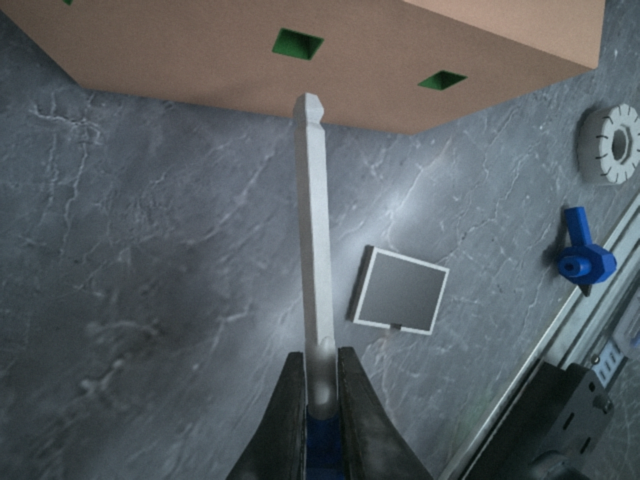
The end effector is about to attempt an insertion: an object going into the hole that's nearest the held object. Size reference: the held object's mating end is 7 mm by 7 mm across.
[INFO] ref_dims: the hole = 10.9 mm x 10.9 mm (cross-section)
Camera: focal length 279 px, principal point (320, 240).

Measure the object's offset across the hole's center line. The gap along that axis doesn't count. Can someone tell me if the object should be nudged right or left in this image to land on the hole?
It should be nudged left.
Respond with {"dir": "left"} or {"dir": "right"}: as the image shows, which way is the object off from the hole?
{"dir": "right"}
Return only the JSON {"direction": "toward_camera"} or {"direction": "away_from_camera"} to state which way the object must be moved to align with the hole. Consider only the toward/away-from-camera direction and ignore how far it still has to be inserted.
{"direction": "toward_camera"}
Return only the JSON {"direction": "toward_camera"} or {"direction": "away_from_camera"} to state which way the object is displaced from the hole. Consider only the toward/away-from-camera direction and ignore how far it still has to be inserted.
{"direction": "away_from_camera"}
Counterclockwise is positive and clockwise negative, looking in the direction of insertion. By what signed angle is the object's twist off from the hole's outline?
-18°
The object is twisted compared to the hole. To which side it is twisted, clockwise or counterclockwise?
Clockwise
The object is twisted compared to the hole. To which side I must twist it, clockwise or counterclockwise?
Counterclockwise
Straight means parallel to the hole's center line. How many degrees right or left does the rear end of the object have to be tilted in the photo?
4° left.
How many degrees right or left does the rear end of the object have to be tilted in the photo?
4° left.
